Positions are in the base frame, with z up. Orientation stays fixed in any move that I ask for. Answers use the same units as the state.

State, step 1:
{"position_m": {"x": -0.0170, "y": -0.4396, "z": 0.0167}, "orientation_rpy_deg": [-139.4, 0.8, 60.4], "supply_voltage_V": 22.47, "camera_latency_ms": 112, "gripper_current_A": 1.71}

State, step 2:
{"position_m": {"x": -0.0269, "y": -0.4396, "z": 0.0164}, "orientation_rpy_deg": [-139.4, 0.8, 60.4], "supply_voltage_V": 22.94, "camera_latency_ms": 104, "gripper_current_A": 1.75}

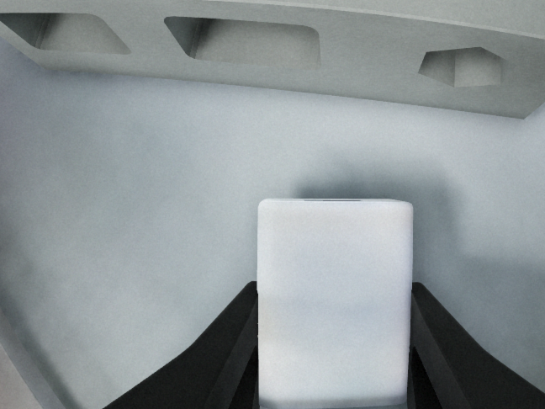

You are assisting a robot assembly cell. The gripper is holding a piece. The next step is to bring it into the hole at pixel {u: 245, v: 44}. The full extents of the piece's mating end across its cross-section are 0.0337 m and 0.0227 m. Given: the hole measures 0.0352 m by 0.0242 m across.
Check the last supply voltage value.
22.94 V
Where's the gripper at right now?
{"x": -0.0269, "y": -0.4396, "z": 0.0164}
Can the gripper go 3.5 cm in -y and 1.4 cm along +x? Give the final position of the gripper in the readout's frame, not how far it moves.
{"x": -0.0129, "y": -0.4746, "z": 0.0164}
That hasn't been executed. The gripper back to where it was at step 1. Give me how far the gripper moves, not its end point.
{"x": 0.0099, "y": 0.0000, "z": 0.0003}
